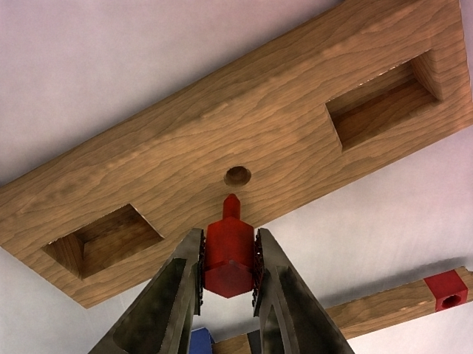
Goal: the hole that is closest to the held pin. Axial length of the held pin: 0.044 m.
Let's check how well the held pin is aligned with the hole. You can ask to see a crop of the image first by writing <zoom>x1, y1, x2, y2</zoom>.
<zoom>170, 130, 290, 250</zoom>
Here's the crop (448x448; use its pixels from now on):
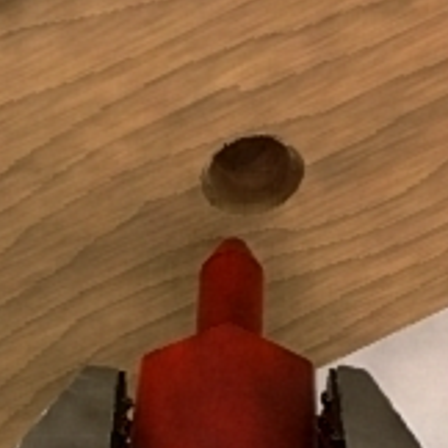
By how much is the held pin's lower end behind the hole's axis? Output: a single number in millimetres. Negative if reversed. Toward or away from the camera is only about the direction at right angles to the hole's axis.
8
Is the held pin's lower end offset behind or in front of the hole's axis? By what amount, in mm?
8 mm behind
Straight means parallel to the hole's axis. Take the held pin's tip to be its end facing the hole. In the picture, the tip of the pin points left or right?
right
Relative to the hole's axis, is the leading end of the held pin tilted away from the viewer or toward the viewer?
away
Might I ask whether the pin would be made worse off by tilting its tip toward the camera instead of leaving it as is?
No
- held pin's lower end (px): (233, 247)
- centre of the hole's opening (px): (252, 175)
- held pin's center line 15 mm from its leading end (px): (229, 341)
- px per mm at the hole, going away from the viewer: 7.2
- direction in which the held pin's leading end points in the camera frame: [0.02, -0.60, 0.80]
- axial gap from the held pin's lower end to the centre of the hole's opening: 1 mm
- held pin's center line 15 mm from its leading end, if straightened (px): (260, 344)
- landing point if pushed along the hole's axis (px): (231, 239)
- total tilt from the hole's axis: 12.4 deg
